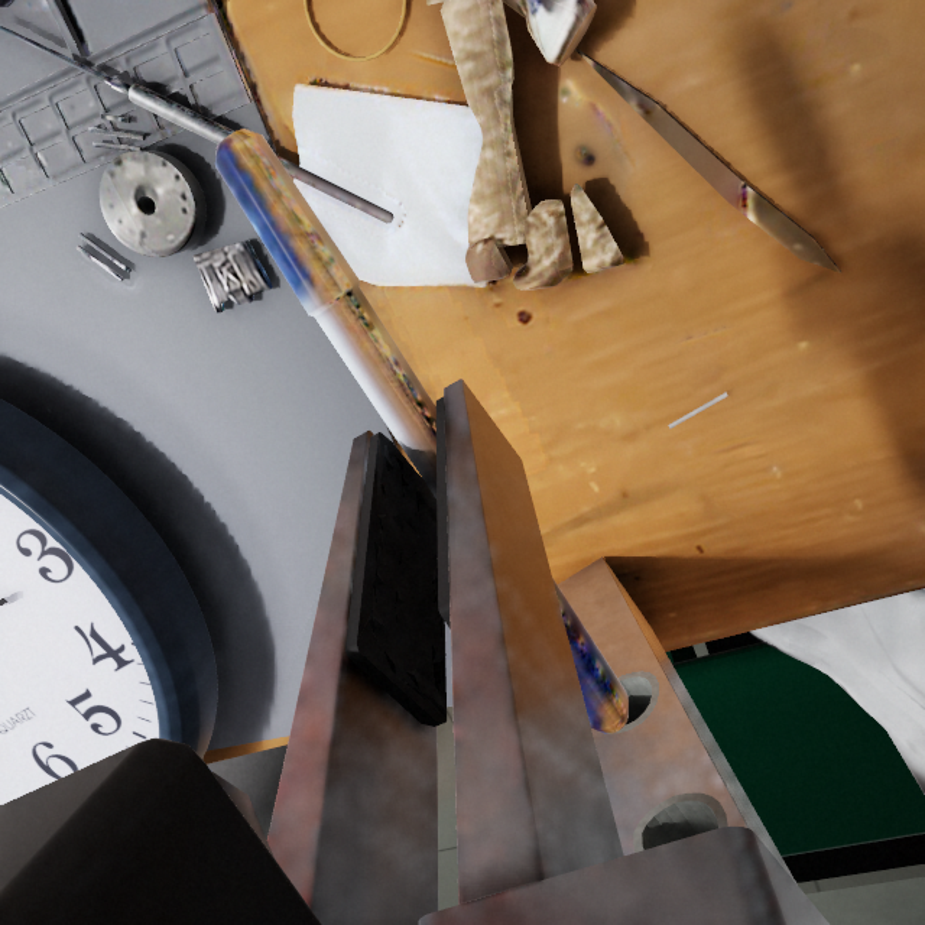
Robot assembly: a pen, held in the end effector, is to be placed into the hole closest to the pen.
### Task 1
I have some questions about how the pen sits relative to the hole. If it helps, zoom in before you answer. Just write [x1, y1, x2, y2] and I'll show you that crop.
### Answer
[480, 570, 820, 910]
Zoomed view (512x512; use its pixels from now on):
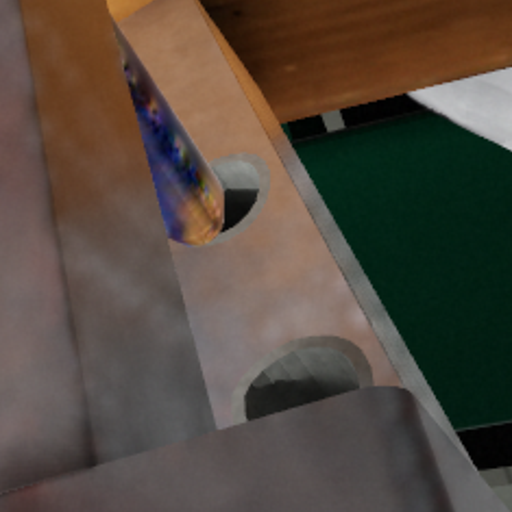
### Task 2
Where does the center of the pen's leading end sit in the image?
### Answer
(199, 226)
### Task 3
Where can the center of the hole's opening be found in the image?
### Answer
(300, 398)
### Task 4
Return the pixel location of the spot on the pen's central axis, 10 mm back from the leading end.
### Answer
(167, 178)
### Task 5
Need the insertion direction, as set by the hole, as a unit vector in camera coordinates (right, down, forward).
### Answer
[0.57, 0.78, 0.27]
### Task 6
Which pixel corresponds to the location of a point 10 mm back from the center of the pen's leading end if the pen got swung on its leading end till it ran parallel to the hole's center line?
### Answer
(164, 179)
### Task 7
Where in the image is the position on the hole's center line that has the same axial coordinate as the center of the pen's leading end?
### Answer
(215, 287)
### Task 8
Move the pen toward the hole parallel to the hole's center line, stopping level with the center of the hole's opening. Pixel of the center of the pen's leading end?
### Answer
(279, 332)
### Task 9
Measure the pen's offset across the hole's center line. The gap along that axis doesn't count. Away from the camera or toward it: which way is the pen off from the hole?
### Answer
away
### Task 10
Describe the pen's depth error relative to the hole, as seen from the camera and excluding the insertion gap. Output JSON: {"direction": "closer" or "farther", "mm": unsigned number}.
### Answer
{"direction": "farther", "mm": 11.6}
